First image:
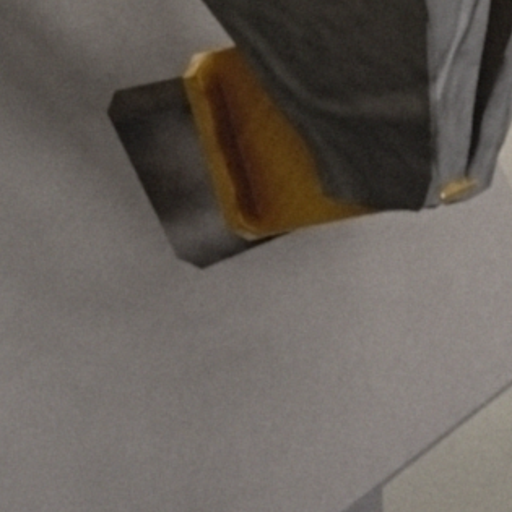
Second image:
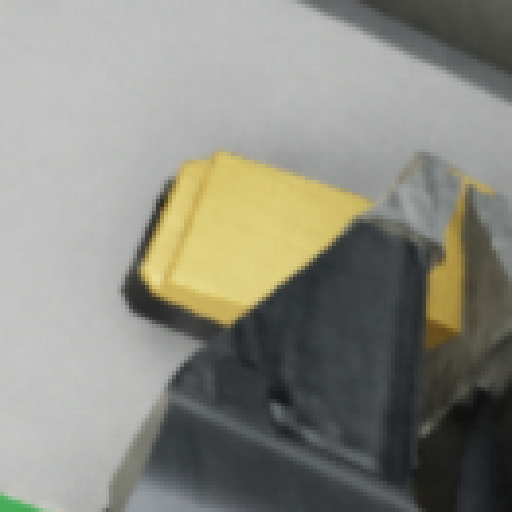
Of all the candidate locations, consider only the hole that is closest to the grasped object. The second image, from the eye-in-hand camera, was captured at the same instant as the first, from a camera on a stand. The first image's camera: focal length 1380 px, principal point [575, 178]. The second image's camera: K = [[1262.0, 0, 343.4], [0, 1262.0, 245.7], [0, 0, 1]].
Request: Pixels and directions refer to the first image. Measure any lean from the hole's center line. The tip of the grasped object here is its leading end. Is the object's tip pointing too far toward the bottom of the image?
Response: No

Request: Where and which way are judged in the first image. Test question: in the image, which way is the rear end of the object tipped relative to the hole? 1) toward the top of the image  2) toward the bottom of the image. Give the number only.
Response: 2

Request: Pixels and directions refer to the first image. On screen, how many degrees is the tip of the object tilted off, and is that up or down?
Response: 12°, up
